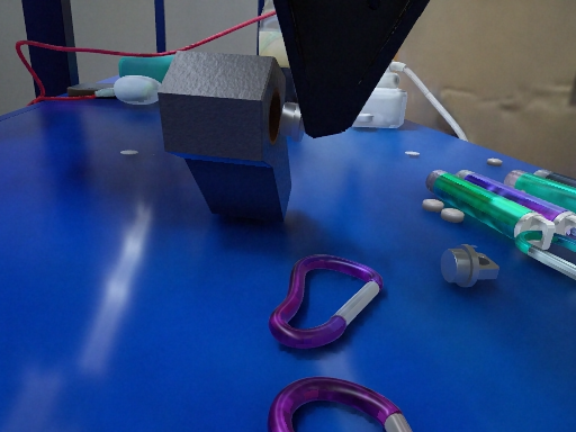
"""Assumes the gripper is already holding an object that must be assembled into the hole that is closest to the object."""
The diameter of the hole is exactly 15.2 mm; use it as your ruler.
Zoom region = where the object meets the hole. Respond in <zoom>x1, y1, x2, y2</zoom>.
<zoom>240, 60, 360, 180</zoom>
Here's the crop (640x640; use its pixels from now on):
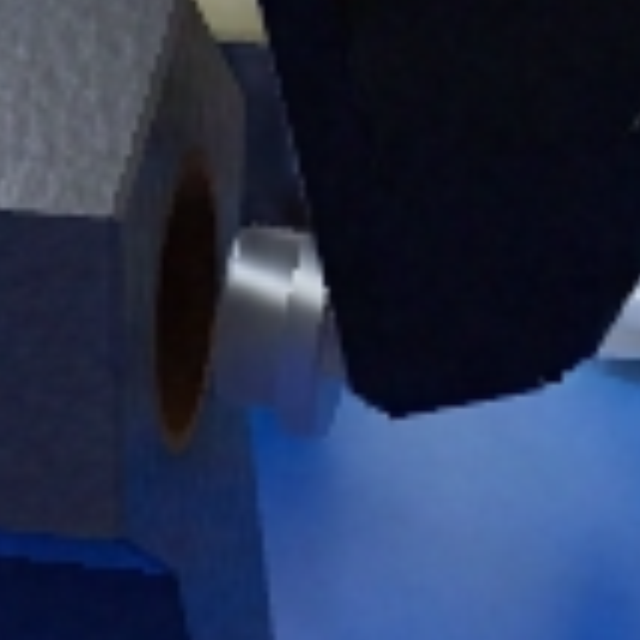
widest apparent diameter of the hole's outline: 270 px
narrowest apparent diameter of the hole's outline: 56 px
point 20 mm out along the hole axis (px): x=534, y=331

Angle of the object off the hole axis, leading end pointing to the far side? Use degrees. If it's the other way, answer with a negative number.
0
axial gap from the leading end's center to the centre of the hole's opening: 3 mm
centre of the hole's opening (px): x=187, y=302

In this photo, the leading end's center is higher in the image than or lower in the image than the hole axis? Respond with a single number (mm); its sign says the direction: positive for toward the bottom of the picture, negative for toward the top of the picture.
0
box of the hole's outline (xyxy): [156, 165, 216, 434]
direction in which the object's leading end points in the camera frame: [-0.97, -0.20, 0.14]

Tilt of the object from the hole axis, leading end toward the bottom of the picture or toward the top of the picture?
up
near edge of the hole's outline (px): x=157, y=299
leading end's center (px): x=233, y=312
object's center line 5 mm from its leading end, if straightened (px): x=319, y=319
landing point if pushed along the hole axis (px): x=181, y=307

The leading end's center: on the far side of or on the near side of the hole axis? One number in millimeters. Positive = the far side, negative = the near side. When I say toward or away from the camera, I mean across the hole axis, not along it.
-2

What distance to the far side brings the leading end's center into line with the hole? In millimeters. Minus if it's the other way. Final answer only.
2
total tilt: 5 deg
